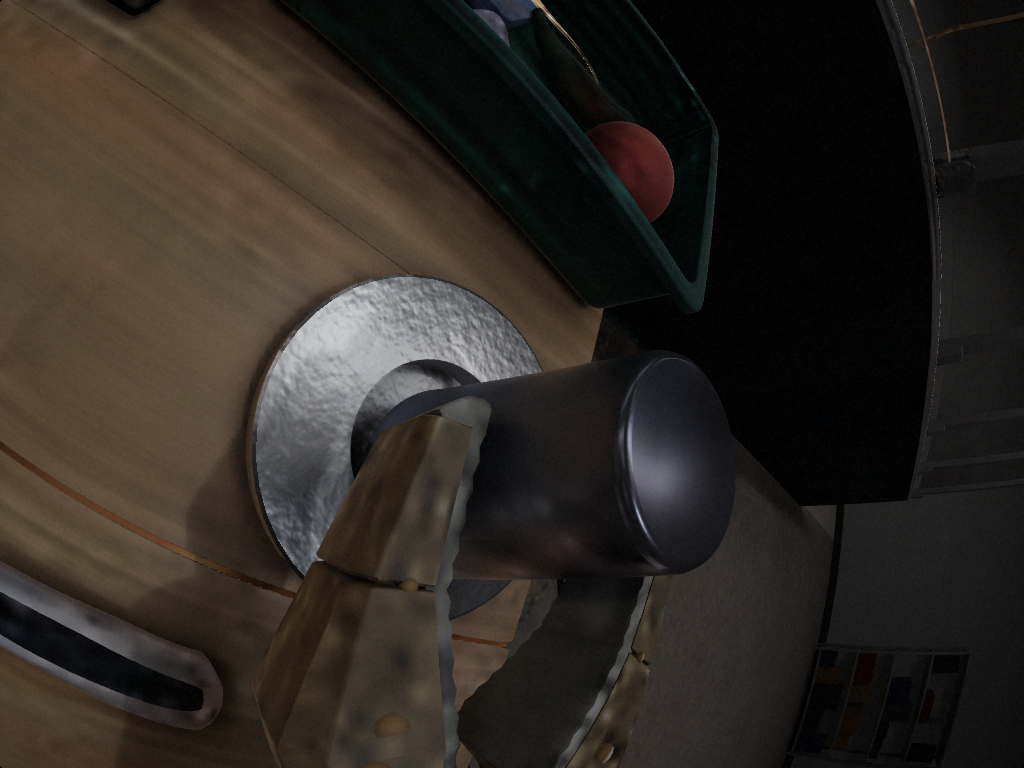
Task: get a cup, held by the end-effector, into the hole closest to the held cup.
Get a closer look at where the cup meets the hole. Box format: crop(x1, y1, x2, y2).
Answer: crop(240, 198, 810, 768)
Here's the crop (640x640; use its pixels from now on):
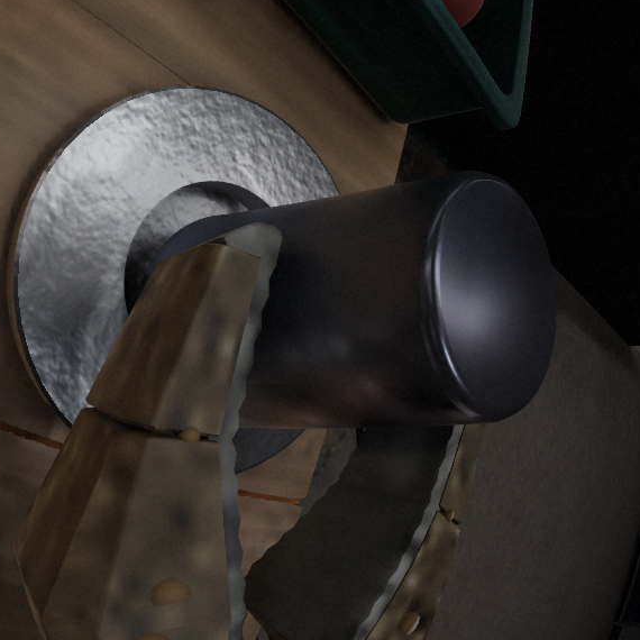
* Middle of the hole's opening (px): (221, 284)
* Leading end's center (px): (238, 320)
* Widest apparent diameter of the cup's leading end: 212 px
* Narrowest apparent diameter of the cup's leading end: 187 px
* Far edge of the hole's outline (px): (300, 291)
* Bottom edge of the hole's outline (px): (215, 387)
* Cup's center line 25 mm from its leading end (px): (278, 318)
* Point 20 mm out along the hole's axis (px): (253, 285)
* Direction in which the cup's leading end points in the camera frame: [-0.60, 0.22, 0.77]
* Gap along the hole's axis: 10.9 mm
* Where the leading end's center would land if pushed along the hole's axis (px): (222, 318)

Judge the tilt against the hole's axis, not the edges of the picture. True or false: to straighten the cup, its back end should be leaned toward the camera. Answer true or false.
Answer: false

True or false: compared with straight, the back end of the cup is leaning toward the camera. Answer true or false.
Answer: true

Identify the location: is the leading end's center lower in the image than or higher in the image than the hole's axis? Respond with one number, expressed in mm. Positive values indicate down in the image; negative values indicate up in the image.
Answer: +12.5

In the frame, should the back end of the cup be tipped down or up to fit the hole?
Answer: down

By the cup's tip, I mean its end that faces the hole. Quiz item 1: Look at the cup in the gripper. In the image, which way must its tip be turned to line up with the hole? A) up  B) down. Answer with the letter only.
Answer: A
